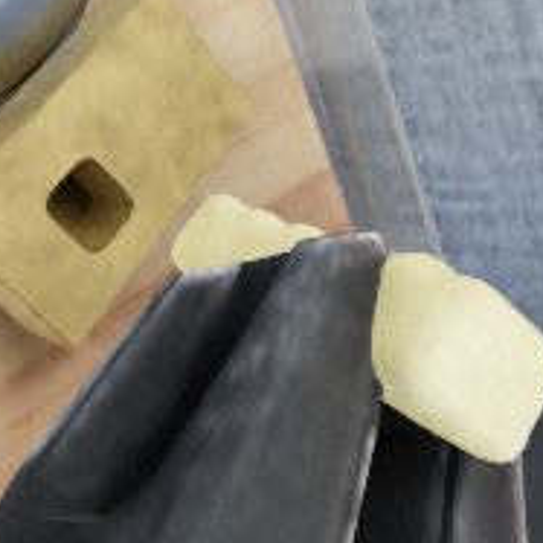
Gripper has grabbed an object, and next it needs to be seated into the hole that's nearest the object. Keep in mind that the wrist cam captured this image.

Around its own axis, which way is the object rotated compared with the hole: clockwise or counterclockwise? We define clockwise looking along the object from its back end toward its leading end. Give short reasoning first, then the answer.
Across its leading end, its midline runs from [197, 280] to [241, 213]
Matched to the hole, that would run from [193, 277] to [245, 216]
So it's rolled about 8° counterclockwise
So: Counterclockwise
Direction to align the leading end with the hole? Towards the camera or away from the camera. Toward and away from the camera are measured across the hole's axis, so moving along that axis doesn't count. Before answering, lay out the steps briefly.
Leading end at [219, 246], hole at [91, 205]
Gap along the axis ≈ 36.1 mm
Pushed straight in, it lands at [96, 226]
Its miss has a component of 8.9 px away from the camera
Scale that way ≈ 5.01 px/mm
Offset = 8.9 / 5.01 = 1.8 mm
So: Towards
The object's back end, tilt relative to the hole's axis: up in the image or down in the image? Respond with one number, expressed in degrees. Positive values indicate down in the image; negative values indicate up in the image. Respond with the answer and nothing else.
6
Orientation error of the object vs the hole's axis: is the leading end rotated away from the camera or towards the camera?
Away
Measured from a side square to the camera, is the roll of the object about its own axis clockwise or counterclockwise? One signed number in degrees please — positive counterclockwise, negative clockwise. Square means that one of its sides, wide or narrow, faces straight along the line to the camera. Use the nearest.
-11
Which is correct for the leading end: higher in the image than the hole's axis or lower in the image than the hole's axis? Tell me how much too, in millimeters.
Lower, 3.4 mm
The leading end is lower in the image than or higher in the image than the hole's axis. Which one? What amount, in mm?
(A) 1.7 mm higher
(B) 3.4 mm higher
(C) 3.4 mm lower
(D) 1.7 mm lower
C
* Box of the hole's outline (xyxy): [46, 157, 133, 252]
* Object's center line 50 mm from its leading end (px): [466, 358]
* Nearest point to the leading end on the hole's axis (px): [213, 220]
